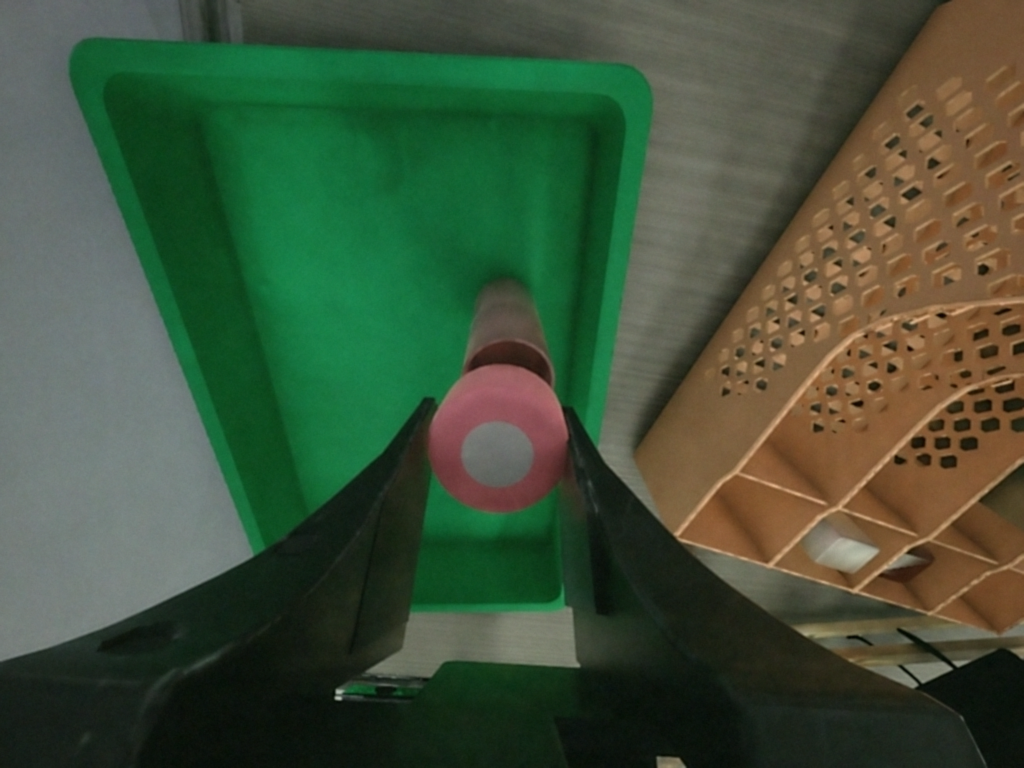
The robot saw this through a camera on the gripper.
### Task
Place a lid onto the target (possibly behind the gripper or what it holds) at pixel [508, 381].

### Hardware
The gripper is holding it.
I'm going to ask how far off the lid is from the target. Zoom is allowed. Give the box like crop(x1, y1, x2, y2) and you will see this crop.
crop(400, 280, 630, 510)
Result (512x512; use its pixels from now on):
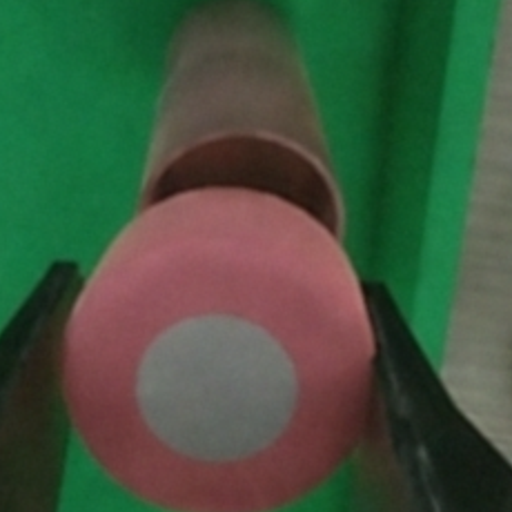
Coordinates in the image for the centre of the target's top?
[241, 226]
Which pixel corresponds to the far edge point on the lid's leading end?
[228, 442]
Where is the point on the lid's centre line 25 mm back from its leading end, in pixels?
[216, 390]
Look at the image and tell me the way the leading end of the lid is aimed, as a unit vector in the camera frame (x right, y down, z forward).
[0.02, -0.28, 0.96]
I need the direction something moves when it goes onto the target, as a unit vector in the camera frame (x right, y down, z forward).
[-0.03, -0.46, 0.89]
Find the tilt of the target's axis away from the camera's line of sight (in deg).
27°
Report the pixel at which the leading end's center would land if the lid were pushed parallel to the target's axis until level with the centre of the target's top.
[225, 223]
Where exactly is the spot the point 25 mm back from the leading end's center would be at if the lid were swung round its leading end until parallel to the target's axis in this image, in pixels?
[226, 420]
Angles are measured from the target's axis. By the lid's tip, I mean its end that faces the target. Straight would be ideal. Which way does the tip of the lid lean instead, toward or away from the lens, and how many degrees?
Away from the lens, 11°
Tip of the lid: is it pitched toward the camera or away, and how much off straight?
Away, 11°
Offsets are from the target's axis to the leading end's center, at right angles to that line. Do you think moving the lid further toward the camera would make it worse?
Yes
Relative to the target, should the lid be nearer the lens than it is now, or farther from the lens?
Farther
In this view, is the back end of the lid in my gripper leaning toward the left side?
Yes
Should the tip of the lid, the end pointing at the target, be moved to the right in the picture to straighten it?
No
